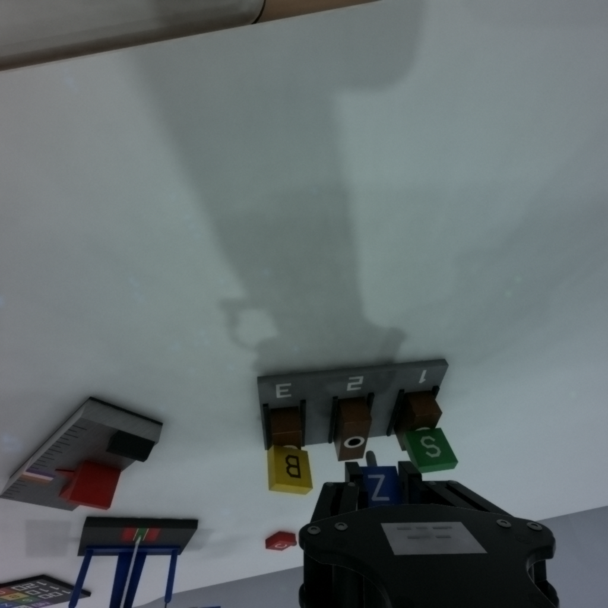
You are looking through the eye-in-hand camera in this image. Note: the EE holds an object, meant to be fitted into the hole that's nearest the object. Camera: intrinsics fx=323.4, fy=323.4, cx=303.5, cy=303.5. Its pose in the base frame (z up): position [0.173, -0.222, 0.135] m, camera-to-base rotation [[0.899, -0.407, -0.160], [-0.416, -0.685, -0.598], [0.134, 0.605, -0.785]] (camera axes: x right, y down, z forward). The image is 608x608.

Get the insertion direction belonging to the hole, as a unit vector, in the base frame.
[0.00, 0.00, -1.00]
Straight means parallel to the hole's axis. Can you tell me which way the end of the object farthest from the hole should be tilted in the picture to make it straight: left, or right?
Right
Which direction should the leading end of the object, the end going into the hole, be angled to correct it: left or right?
left
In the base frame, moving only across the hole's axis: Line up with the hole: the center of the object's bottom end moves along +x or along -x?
-x
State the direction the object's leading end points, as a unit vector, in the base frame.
[0.09, -0.07, -0.99]
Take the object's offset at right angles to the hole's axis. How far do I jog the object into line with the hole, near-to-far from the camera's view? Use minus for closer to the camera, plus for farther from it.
+7.4 mm
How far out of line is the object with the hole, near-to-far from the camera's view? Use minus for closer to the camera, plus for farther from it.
-7.4 mm
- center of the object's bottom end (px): (369, 452)
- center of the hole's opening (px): (354, 442)
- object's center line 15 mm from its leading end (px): (374, 476)
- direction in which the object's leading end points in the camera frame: [-0.02, -0.59, 0.81]
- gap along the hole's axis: 12.6 mm
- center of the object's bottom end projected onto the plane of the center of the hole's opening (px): (363, 433)
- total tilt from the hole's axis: 7°
